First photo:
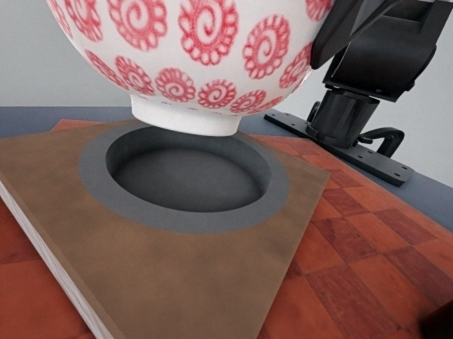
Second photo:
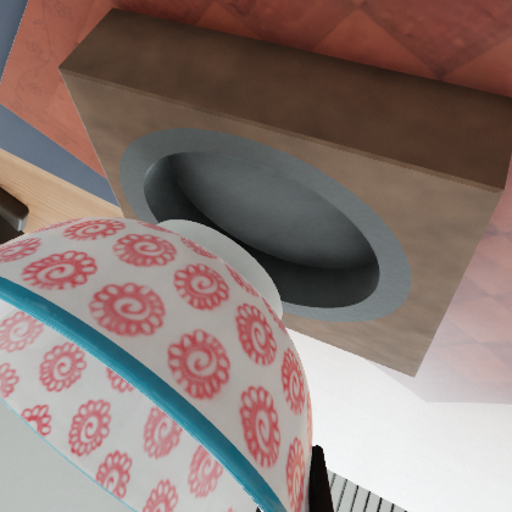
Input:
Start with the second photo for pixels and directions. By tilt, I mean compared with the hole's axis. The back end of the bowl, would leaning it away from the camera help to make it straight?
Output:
Yes
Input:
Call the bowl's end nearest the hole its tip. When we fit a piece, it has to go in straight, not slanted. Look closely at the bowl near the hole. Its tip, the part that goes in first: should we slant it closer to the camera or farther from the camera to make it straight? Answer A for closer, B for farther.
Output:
A
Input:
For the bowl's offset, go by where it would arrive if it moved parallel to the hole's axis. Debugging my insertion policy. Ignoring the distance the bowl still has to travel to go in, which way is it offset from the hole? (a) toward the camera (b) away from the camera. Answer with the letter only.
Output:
b
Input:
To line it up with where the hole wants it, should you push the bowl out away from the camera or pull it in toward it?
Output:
Pull in
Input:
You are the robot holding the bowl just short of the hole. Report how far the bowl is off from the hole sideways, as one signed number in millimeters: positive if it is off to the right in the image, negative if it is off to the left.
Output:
-6.2 mm
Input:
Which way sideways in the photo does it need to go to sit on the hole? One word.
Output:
right
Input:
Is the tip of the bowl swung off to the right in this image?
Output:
Yes.
